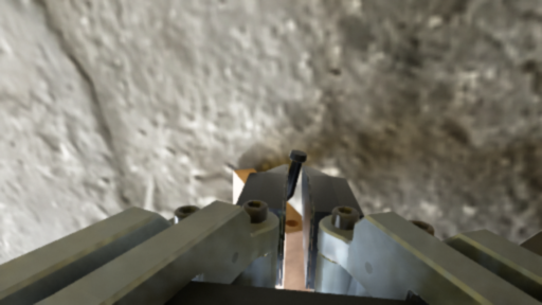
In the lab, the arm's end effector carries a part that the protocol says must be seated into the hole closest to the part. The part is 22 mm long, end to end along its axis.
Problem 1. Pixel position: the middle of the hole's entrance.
(292, 223)
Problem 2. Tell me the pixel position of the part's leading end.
(286, 200)
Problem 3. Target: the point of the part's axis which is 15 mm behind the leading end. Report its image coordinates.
(295, 168)
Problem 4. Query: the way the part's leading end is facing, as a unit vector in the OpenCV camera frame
[-0.21, 0.93, 0.30]
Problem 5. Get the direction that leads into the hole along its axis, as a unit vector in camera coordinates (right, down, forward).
[-0.03, 0.96, 0.28]
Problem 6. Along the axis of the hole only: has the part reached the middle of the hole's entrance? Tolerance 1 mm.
No
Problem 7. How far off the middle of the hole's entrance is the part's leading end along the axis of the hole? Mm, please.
4.9 mm
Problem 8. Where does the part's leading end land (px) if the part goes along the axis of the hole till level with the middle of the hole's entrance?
(286, 211)
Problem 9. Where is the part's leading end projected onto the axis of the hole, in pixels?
(292, 212)
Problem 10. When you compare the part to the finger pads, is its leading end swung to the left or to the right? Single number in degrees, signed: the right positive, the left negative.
-11
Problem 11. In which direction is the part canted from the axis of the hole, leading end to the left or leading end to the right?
Left
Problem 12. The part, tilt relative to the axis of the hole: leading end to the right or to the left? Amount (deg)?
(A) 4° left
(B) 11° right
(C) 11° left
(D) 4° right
C
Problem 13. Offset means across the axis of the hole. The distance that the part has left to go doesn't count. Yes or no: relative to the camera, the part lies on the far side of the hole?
Yes
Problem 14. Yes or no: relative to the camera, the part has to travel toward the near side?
Yes
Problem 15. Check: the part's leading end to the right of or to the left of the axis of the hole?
Left
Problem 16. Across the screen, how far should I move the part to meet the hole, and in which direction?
2.6 mm to the right
